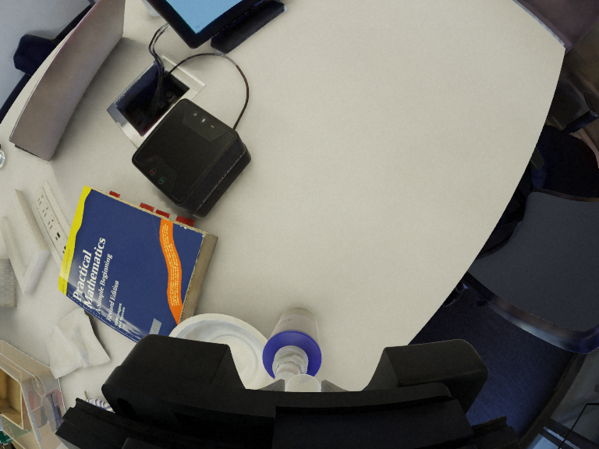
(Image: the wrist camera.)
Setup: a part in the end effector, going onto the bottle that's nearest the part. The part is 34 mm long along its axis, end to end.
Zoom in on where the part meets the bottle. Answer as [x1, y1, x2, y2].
[250, 310, 360, 420]
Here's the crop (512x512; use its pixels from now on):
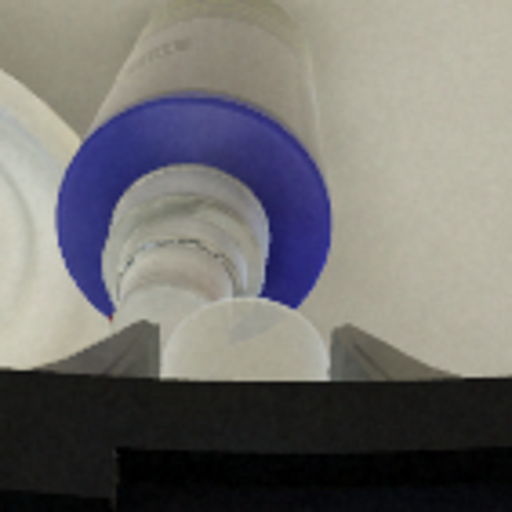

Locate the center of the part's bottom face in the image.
x=245, y=369

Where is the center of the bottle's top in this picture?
x=168, y=338

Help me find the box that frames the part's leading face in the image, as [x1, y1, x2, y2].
[162, 296, 328, 437]

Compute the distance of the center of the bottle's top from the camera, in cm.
19.3 cm

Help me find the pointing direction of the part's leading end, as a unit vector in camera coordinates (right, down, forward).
[0.02, 0.16, 0.99]

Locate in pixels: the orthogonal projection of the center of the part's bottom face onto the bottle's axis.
x=160, y=378

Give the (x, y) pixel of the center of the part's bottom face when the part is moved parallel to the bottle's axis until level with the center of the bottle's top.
x=247, y=329

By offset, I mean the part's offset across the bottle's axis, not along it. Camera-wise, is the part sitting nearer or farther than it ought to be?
nearer

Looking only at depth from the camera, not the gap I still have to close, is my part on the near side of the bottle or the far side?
It's on the near side.

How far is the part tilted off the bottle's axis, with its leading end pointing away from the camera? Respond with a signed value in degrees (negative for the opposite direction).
0

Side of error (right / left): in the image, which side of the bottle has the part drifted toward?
Right

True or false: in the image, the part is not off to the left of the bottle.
True

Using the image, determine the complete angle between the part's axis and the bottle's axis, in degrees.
1
